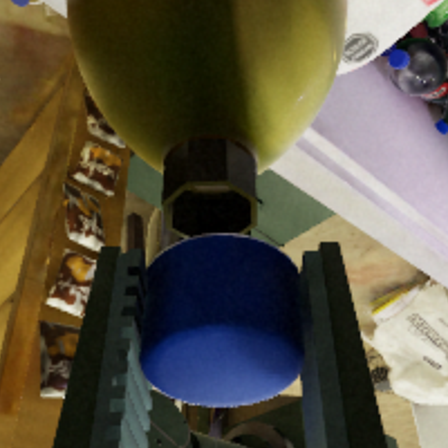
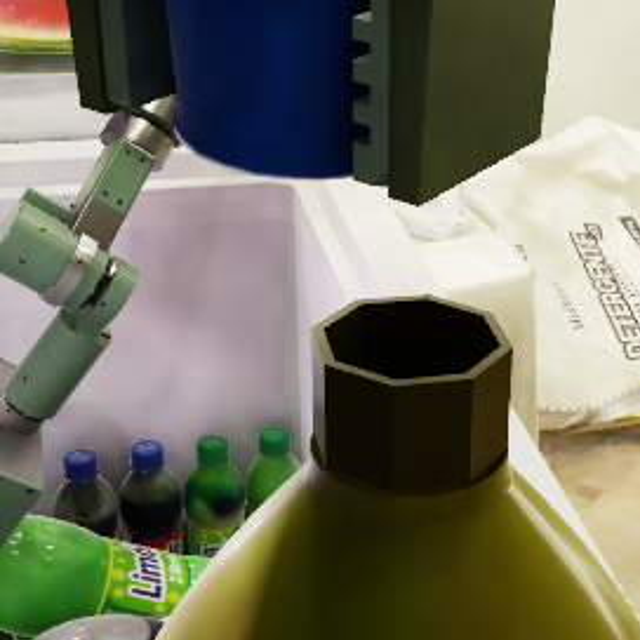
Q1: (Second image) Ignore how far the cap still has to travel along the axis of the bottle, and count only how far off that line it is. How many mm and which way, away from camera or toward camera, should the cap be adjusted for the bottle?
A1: 8.9 mm away from the camera.
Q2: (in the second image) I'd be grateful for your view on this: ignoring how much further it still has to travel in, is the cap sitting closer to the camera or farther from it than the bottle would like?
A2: closer
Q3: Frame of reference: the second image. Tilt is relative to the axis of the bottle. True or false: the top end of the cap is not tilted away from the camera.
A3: True
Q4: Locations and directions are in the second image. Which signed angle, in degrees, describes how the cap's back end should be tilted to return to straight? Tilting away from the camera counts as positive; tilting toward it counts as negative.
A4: +6°
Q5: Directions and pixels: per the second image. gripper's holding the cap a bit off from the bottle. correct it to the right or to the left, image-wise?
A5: to the right
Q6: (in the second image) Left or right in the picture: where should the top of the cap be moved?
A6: Right
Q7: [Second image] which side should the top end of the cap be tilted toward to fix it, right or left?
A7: right
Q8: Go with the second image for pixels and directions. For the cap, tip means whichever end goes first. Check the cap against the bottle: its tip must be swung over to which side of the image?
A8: Left
